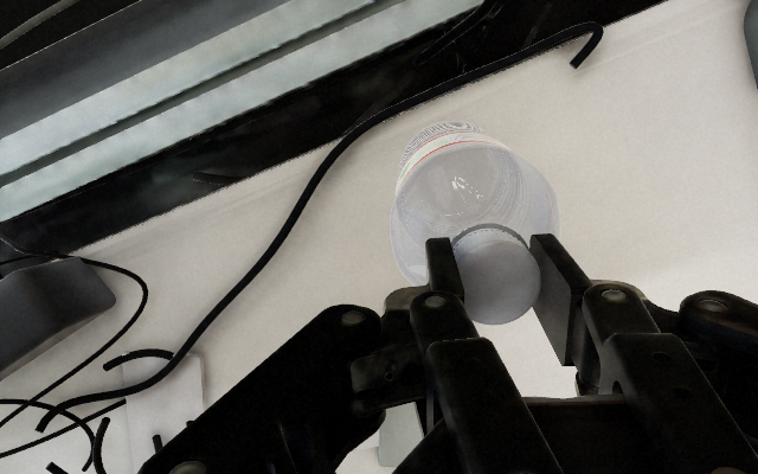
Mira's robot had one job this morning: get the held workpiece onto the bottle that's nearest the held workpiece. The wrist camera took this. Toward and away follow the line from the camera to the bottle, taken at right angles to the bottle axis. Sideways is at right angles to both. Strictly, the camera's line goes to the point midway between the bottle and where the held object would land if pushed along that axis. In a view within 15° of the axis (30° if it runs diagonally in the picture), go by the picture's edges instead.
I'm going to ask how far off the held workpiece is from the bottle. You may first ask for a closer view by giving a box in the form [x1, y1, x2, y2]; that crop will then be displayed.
[420, 180, 570, 330]
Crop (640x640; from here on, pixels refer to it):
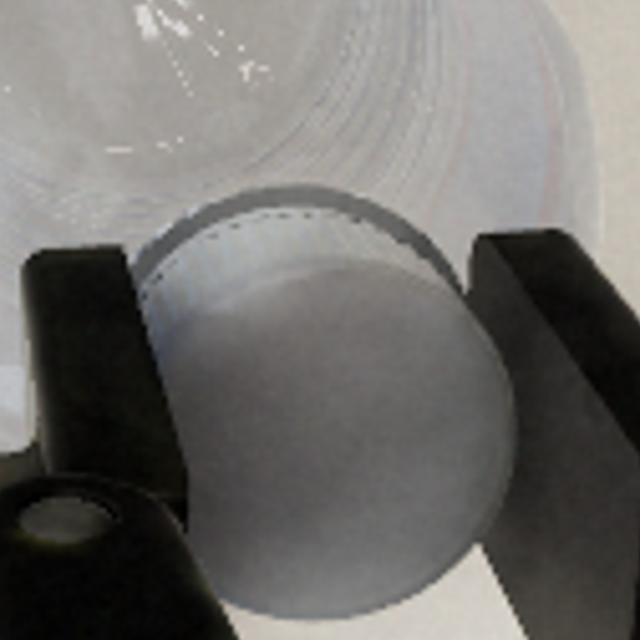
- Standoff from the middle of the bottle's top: 14.6 mm
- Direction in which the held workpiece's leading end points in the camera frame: [0.01, -0.28, 0.96]
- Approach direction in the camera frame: [0.06, -0.27, 0.96]
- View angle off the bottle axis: 19°
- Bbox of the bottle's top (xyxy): [124, 177, 431, 467]
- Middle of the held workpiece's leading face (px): (282, 367)
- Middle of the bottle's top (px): (276, 324)
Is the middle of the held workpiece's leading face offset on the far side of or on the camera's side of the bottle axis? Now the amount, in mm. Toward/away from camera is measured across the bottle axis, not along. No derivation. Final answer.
Camera's side, 1.9 mm
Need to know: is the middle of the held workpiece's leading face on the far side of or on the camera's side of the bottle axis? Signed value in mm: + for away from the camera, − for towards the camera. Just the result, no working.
-1.9
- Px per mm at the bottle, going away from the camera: 12.3
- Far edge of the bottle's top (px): (330, 459)
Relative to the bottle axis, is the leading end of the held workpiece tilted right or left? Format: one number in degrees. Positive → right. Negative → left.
-2
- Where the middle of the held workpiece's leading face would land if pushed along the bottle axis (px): (258, 307)
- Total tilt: 2°
